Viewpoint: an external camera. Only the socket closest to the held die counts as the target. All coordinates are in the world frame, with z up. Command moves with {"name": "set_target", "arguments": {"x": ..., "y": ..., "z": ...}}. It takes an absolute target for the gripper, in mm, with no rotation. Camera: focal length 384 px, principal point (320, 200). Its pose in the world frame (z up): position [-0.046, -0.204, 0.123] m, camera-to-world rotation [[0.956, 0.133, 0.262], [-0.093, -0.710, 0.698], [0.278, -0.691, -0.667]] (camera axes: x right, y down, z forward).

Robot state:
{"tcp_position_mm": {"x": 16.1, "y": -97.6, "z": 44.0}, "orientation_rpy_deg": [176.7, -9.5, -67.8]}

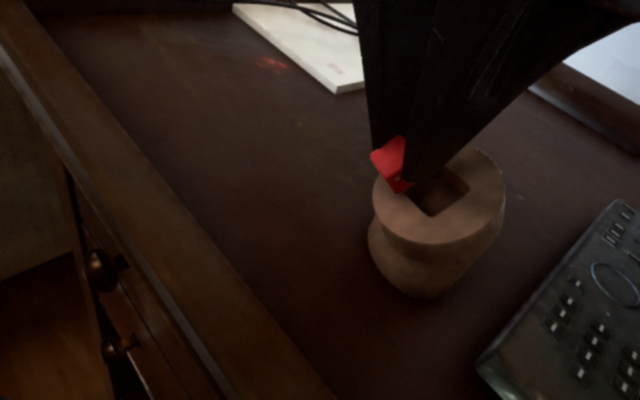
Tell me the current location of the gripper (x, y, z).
{"x": 16.1, "y": -97.6, "z": 44.0}
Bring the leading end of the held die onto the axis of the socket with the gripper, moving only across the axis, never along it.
{"name": "set_target", "arguments": {"x": 23.6, "y": -107.0, "z": 48.4}}
